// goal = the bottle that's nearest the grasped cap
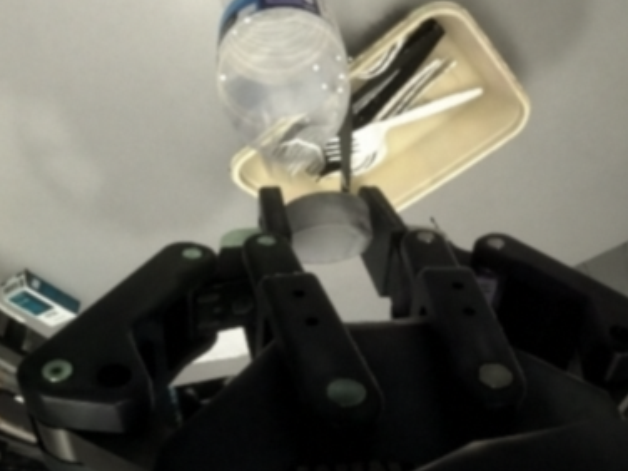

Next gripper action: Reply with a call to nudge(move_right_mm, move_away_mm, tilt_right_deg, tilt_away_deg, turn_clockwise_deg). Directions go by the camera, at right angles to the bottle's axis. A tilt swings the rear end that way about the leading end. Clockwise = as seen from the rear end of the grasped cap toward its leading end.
nudge(-7.7, 7.9, 1, -11, 0)
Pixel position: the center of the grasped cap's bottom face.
[322, 213]
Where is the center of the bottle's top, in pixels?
[293, 163]
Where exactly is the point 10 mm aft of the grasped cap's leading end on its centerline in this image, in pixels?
[325, 241]
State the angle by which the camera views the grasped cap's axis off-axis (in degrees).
61.9 degrees
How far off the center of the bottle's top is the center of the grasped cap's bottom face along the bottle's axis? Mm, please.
32.6 mm
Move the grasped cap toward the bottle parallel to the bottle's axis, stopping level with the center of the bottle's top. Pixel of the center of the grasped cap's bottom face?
[312, 145]
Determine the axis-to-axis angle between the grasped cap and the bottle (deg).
11.4 degrees
